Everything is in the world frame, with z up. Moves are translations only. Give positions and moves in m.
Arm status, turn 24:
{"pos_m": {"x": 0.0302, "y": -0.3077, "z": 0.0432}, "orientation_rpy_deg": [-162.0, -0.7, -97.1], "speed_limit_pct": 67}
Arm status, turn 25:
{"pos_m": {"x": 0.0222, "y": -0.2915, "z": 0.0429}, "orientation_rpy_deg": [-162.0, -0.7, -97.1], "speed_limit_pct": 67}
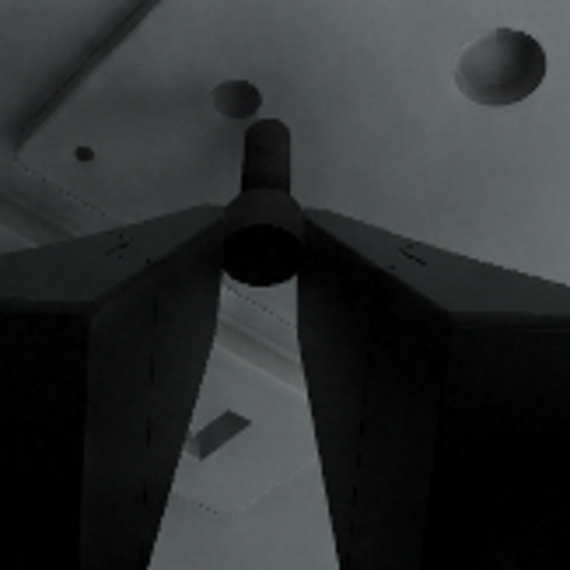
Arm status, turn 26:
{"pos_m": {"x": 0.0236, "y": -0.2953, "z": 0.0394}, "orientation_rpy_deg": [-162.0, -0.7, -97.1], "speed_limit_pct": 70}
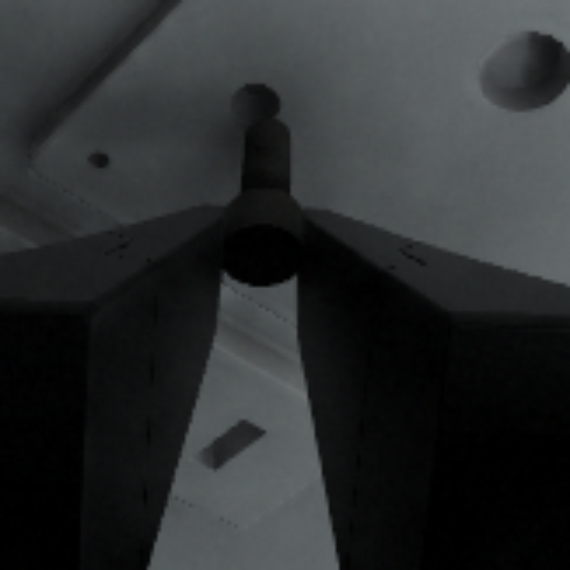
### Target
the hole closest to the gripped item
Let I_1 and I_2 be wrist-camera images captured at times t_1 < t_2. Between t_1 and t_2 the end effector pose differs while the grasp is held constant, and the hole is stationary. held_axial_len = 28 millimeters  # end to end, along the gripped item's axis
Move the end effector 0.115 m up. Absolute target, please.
{"x": 0.0236, "y": -0.2953, "z": 0.1544}
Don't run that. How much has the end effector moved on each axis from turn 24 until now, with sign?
{"x": -0.0066, "y": 0.0124, "z": -0.0038}
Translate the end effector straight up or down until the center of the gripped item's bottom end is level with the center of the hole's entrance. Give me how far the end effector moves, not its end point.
{"x": 0.0000, "y": 0.0000, "z": -0.0055}
